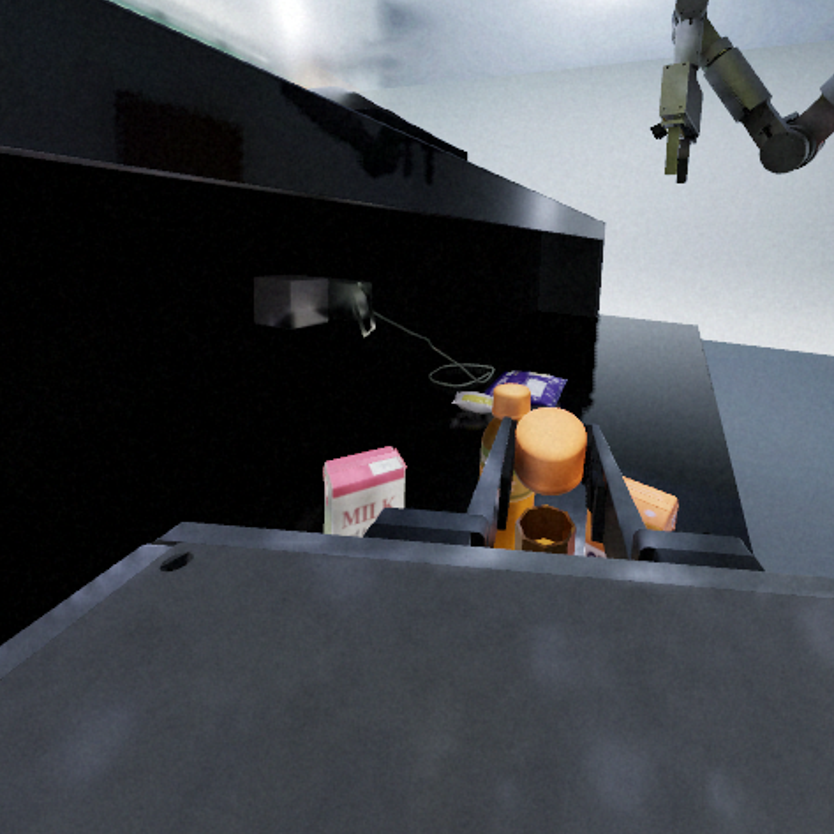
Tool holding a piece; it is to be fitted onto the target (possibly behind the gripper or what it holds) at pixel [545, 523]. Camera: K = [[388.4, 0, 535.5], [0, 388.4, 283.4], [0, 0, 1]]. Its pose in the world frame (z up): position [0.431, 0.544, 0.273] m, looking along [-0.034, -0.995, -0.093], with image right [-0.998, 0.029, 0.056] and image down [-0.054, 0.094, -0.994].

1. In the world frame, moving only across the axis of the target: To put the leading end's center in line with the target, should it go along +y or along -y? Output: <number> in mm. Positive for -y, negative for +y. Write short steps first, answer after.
Move right ≈ 0.2 mm, along [-1.00, 0.10, 0.00]
Move to the far side ≈ -6.8 mm, along [-0.10, -1.00, 0.00]
y: 0.2 × 0.1 + -6.8 × -1.0 = 6.8 mm
Answer: -6.8
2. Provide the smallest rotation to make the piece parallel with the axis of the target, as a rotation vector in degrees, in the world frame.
[19, -1, 0]
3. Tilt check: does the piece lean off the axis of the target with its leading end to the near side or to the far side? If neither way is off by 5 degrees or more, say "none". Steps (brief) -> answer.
Leading end at [548, 463]
10 mm back along its center line: [550, 446]
If it were straight, that would be at [550, 441]
The difference has a component of 3.7 px to the near side
At about 1.16 px/mm, that's 3.7 / 1.16 = 3.2 mm
Its top leans asin(3.2 / 10) = 19° that way, so its leading end points to the far side
Answer: far side
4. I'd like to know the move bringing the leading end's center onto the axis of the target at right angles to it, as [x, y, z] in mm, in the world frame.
[0.5, 6.8, 0.0]
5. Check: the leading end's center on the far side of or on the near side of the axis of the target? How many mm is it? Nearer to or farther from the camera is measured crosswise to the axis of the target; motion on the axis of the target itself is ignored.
6.8 mm to the far side
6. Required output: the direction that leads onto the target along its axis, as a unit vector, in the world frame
[0.00, 0.00, -1.00]
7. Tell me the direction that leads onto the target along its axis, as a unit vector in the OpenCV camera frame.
[-0.06, 0.99, 0.09]
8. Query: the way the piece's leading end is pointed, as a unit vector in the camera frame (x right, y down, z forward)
[-0.04, 0.91, 0.41]
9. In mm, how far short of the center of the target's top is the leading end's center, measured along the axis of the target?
23.0 mm
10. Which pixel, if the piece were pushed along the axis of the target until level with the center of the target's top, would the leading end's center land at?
[545, 513]
